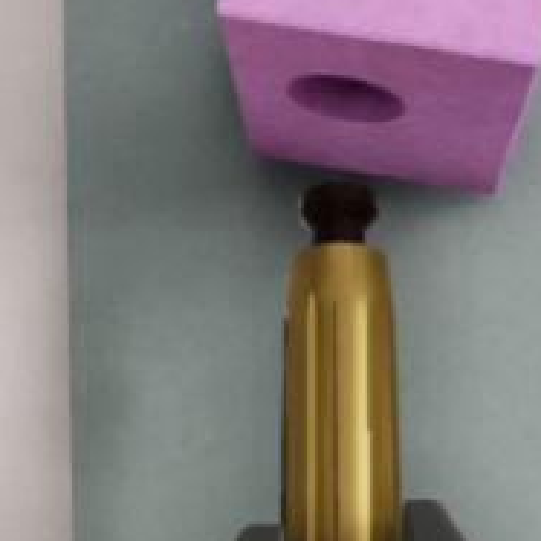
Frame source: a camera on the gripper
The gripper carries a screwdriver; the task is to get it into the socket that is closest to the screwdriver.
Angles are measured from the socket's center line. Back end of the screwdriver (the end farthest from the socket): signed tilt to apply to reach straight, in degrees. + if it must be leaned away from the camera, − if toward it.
12°
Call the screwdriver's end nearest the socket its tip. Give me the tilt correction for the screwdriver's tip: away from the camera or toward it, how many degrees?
Toward the camera, 12°
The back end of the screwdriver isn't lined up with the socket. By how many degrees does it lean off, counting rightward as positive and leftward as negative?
+10°
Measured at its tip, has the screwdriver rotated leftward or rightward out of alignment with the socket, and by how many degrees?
Leftward, 10°
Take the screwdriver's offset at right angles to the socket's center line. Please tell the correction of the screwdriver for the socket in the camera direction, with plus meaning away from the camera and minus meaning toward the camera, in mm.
+4.8 mm
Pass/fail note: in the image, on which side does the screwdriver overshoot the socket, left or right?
Right
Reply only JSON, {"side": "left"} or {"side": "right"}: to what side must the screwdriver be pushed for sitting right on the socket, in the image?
{"side": "left"}
